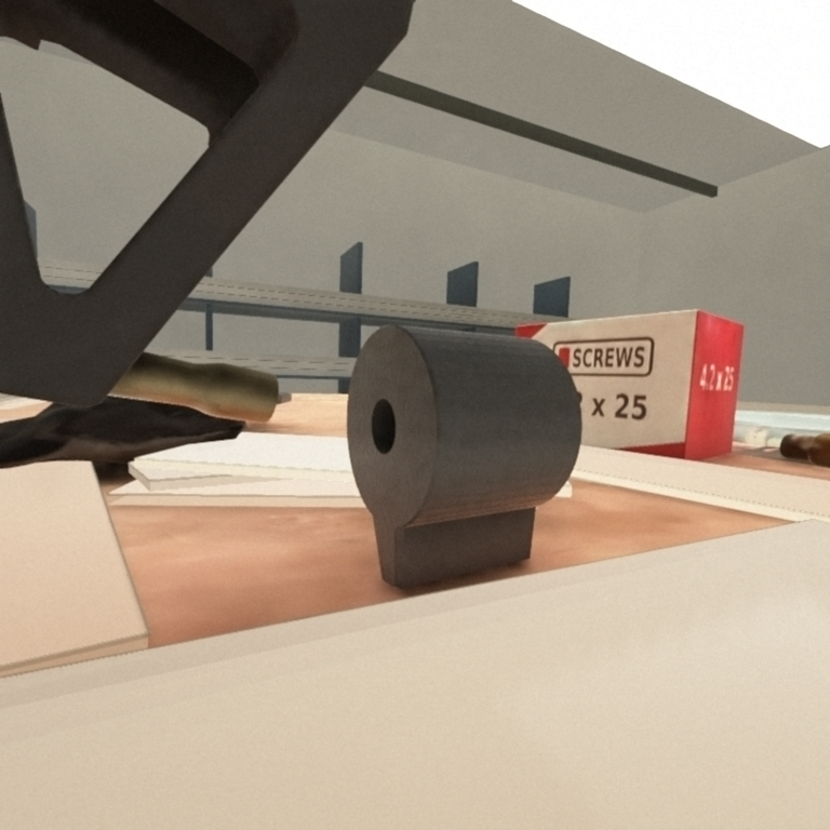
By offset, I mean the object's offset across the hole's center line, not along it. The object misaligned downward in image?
No
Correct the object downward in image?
Yes
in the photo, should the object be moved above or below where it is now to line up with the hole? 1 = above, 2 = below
2
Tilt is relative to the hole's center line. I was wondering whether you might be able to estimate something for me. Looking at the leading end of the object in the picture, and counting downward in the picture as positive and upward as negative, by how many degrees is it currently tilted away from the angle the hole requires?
+10°
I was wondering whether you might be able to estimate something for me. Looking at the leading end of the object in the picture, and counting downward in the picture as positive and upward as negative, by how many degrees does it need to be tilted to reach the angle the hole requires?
-10°
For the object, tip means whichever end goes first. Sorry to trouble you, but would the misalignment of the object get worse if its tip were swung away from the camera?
Yes
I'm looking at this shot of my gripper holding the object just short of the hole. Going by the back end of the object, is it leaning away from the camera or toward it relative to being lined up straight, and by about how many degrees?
Toward the camera, 8°
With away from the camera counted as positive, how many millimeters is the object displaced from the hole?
1.2 mm
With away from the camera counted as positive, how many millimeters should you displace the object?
-1.2 mm
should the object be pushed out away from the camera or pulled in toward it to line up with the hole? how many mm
pulled in toward the camera, 1.2 mm
